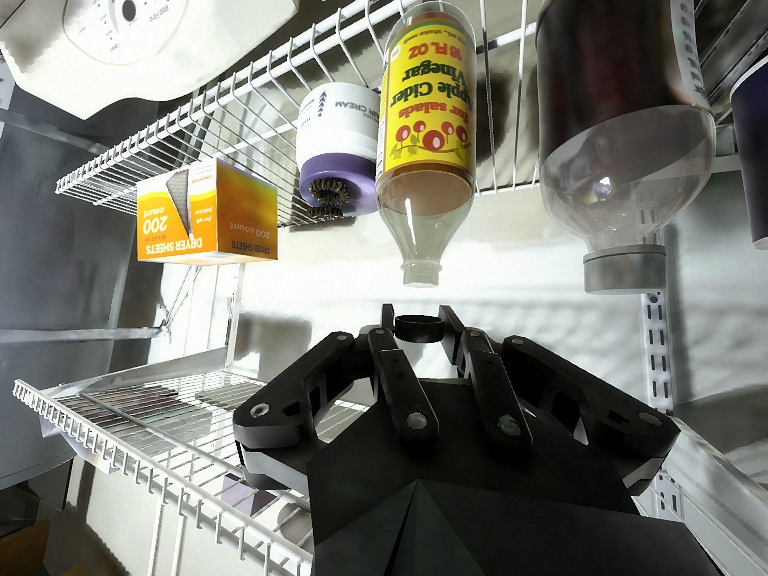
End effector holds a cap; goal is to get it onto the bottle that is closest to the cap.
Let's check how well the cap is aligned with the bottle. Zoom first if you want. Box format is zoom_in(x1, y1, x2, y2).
zoom_in(360, 250, 470, 360)
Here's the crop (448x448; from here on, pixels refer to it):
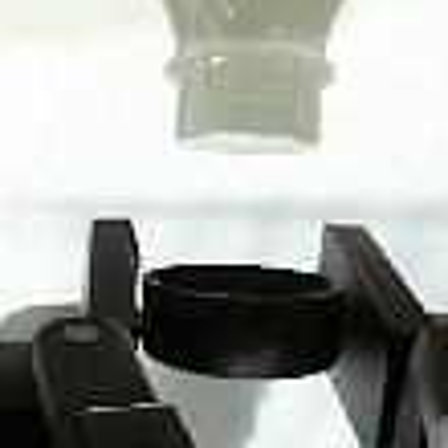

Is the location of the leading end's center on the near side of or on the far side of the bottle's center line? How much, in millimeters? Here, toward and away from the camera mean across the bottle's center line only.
Unclear from this view: probably between 35 mm to the near side and 14 mm to the near side. A closer look or another angle would help.

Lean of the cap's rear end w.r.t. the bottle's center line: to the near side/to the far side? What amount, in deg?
10.3 deg to the far side

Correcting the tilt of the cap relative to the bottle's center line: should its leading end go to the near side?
No

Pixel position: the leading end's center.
(241, 279)

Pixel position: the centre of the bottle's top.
(246, 146)

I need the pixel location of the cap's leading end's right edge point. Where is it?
(344, 284)

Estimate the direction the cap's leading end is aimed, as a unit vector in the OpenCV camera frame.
[0.03, -1.00, -0.05]

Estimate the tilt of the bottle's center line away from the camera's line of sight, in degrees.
82.1

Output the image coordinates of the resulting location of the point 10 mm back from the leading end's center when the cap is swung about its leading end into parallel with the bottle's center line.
(238, 346)

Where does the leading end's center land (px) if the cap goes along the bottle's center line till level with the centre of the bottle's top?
(247, 131)
